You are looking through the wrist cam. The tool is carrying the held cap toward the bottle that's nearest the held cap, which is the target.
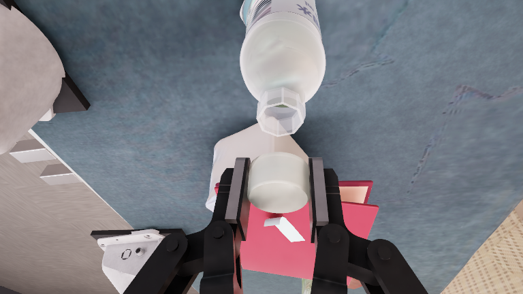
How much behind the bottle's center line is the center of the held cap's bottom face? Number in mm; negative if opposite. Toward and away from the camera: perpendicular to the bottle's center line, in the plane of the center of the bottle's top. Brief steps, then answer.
Leading end at [278, 171], bottle at [280, 120]
Gap along the axis ≈ 25.8 mm
Pushed straight on, it lands at [279, 136]
Its miss has a component of 15.5 px away from the viewer
Scale that way ≈ 1.26 px/mm
Offset = 15.5 / 1.26 = 12.3 mm
Final answer: 12.3
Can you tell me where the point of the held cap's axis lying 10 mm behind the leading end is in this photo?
[278, 187]
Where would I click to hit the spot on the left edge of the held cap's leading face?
[249, 170]
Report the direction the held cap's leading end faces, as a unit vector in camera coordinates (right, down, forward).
[0.06, -0.76, 0.65]
